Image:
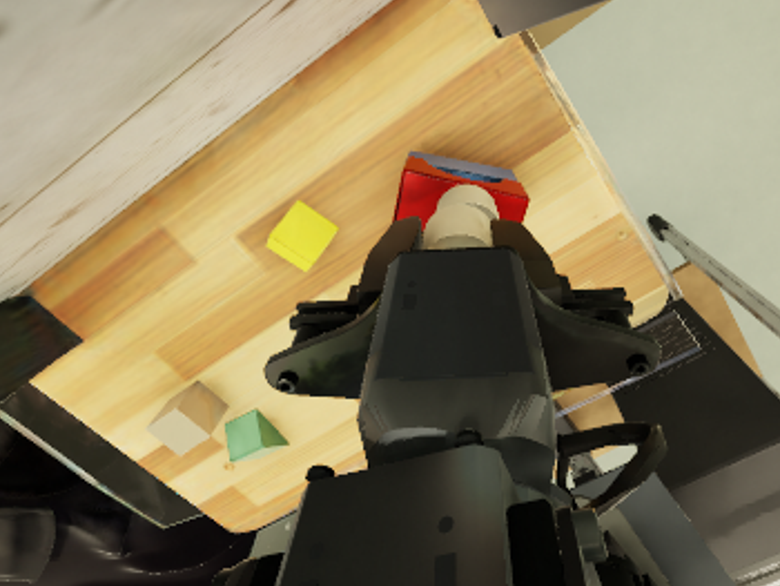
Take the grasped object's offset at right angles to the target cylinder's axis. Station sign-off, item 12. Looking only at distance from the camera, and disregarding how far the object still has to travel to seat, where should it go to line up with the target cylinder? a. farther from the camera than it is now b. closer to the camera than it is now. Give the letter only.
a

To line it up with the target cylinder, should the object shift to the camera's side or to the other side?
the other side

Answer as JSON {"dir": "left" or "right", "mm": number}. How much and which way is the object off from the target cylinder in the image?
{"dir": "left", "mm": 4}

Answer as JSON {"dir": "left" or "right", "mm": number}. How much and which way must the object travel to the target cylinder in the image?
{"dir": "right", "mm": 4}
